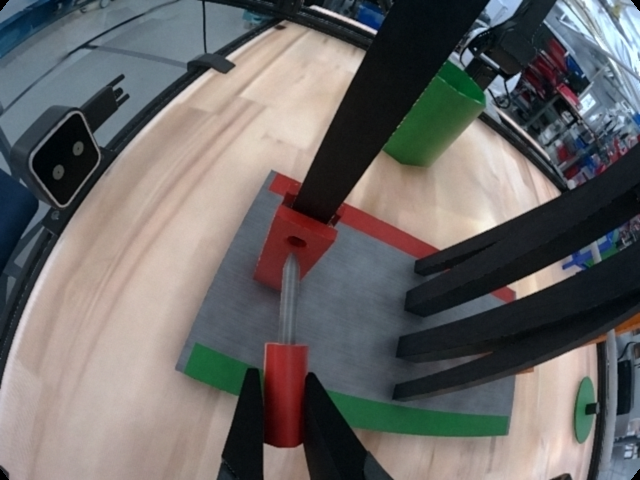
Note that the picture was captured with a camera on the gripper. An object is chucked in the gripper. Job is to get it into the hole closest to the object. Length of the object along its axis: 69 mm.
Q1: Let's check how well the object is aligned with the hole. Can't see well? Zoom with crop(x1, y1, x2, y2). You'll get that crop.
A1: crop(230, 230, 350, 350)
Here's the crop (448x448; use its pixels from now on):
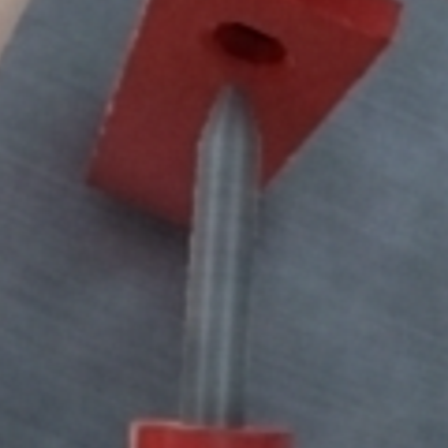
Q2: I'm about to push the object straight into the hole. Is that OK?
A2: Not yet. Swing the object's tail end 16° left and 9° closer to the camera, pivoting on its leading end. Move the object 2.1 mm closer to the camera. Then guide it straight in.
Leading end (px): (234, 86)
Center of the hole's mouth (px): (246, 51)
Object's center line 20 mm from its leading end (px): (220, 289)
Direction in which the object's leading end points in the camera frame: [0.04, -0.94, 0.35]
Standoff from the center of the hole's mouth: 2.9 mm
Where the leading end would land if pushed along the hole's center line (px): (244, 61)
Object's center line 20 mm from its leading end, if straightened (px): (165, 270)
